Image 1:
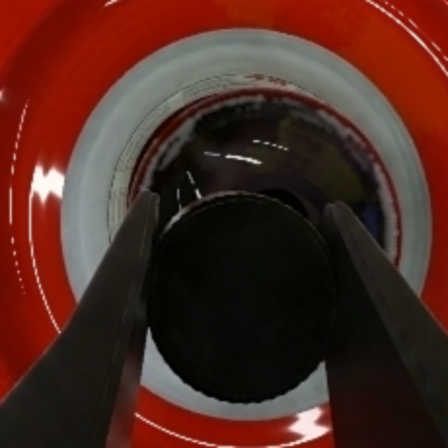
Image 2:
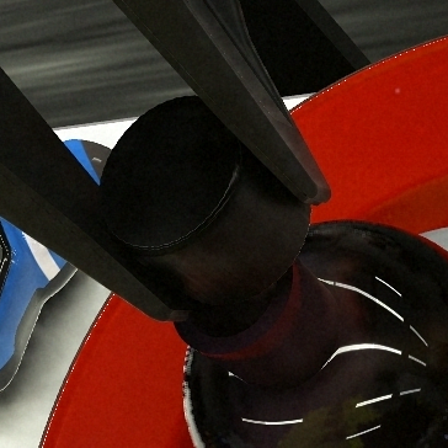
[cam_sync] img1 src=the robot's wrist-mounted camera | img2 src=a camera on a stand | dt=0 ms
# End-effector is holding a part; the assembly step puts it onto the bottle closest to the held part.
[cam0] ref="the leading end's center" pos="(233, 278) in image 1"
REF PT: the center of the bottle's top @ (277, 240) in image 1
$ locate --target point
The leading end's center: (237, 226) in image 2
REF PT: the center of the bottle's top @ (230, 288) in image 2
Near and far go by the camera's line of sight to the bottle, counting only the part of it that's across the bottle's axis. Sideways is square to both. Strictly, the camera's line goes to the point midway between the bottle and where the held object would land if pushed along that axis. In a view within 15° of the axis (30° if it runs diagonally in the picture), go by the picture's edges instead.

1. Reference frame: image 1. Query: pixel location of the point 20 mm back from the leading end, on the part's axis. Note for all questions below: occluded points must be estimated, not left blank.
(244, 293)
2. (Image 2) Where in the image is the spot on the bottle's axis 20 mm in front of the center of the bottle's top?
(162, 234)
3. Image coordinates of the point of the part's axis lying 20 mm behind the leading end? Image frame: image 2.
(167, 174)
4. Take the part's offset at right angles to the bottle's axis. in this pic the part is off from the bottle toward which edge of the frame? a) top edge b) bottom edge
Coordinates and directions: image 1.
b
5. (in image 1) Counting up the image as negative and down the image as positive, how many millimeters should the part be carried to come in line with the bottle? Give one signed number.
-5.4 mm
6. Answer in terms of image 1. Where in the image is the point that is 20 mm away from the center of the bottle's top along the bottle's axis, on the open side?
(288, 252)
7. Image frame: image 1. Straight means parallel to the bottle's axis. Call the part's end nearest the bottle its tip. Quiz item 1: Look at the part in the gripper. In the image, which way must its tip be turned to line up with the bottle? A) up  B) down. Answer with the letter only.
A
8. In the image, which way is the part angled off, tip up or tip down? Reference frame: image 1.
Tip down
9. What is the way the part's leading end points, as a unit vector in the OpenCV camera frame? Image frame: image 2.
[0.57, 0.42, 0.71]
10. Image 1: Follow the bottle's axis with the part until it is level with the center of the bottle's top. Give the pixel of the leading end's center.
(233, 275)
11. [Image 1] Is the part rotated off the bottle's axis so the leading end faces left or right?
Left
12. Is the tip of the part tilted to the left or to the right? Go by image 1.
The tip is tilted to the left.
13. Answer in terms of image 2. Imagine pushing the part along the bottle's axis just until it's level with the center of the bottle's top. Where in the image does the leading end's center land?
(249, 236)
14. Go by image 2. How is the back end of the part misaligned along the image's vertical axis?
Tilted down
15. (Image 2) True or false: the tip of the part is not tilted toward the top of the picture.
False
